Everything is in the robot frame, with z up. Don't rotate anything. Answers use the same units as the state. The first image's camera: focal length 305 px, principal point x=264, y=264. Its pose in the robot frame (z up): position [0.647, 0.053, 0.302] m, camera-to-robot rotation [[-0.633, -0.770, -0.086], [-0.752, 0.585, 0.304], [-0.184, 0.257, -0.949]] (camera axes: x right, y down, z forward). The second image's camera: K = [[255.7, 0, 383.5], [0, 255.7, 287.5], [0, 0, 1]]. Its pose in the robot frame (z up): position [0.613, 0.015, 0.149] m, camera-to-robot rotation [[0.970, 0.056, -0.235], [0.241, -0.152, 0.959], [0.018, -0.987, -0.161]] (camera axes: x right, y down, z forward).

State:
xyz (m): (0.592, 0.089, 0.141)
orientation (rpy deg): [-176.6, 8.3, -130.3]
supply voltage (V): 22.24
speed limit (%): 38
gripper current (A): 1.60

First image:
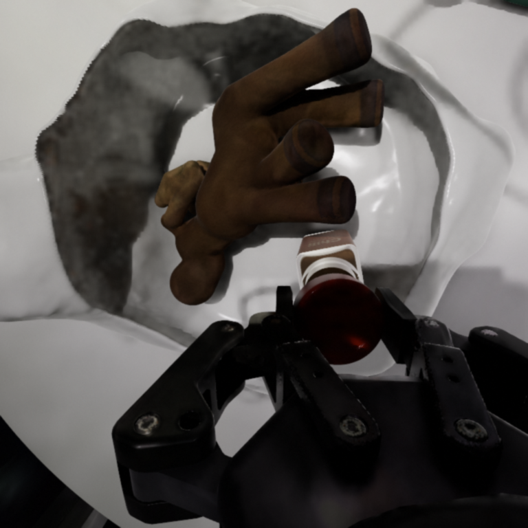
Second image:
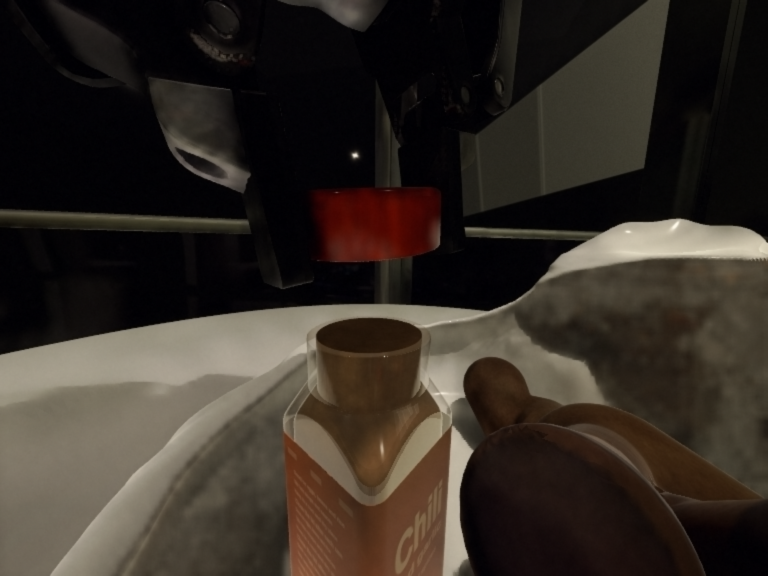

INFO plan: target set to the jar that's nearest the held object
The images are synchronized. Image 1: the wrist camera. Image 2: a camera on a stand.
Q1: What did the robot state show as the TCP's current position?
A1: (0.592, 0.089, 0.141)

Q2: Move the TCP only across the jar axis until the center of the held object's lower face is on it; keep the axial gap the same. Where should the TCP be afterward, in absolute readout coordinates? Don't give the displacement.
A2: (0.594, 0.088, 0.141)

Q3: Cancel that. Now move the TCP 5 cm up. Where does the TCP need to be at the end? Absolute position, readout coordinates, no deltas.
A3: (0.592, 0.089, 0.191)
